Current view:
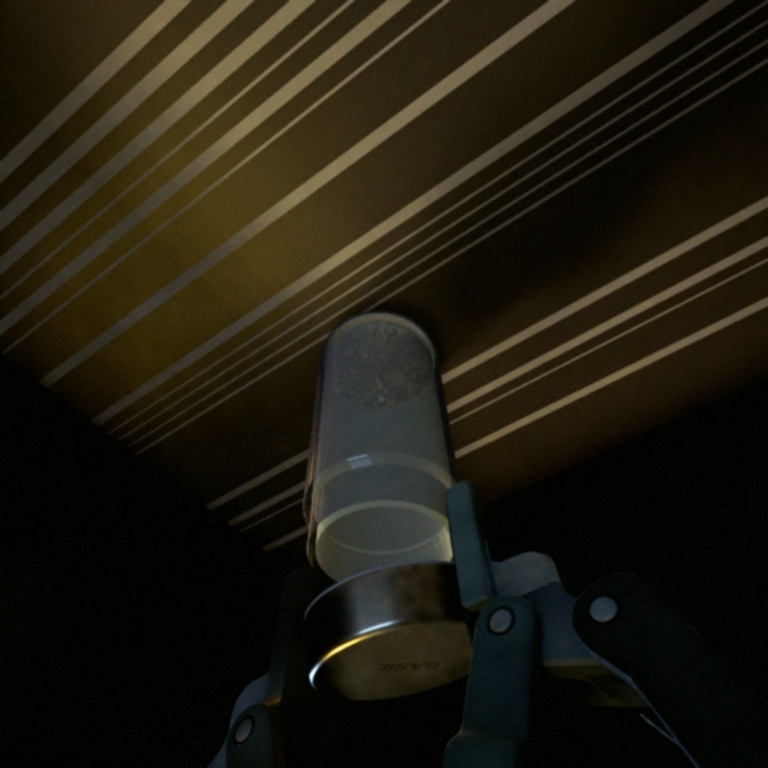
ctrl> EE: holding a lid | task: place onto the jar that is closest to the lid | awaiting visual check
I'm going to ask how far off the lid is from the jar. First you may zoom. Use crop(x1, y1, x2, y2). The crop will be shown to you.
crop(220, 400, 540, 720)
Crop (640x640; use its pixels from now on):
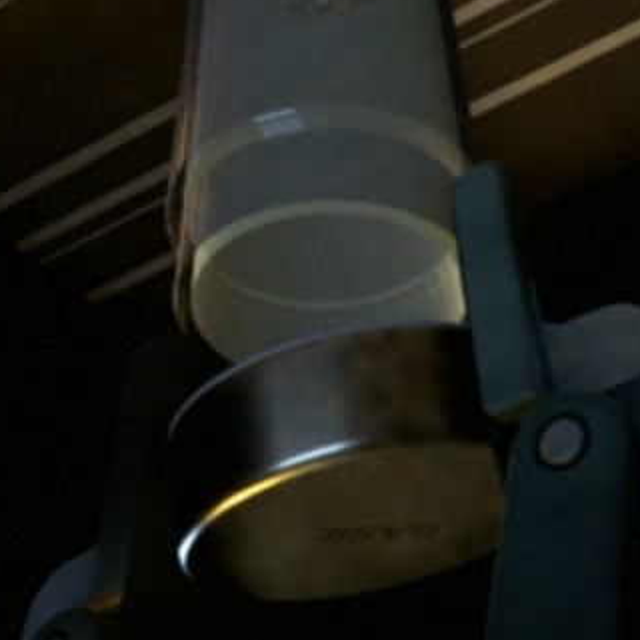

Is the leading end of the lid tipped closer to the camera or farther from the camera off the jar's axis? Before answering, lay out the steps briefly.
If it were straight, the lid would be seen about 58° from end-on
It's seen about 67° from end-on
Its back end leans 67 - 58 = 9° farther from the camera, so its leading end points closer to the camera
So: Closer

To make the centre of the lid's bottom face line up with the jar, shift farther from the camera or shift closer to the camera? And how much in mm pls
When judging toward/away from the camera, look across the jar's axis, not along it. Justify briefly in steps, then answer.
Leading end at (351, 413), jar at (327, 230)
Gap along the axis ≈ 24.6 mm
Pushed straight on, it lands at (344, 252)
Its miss has a component of 22.3 px farther from the camera
Scale that way ≈ 4.77 px/mm
Offset = 22.3 / 4.77 = 4.7 mm
So: 4.7 mm closer

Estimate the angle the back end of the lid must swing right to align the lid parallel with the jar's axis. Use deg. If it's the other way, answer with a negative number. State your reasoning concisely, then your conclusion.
Leading end at (351, 413)
10 mm back along its center line: (368, 497)
If it were straight, that would be at (355, 493)
The difference has a component of 13.1 px right
At about 8.68 px/mm, that's 13.1 / 8.68 = 1.5 mm
Its back end leans asin(1.5 / 10) = 9° that way, so its leading end points left
So: -9

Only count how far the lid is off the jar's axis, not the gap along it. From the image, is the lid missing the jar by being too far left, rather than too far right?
No

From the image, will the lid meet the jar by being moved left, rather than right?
Yes

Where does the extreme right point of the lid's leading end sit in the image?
(529, 380)

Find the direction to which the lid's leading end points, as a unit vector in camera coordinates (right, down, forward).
[-0.18, -0.70, 0.69]

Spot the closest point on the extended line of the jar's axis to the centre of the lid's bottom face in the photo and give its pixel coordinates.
(331, 392)
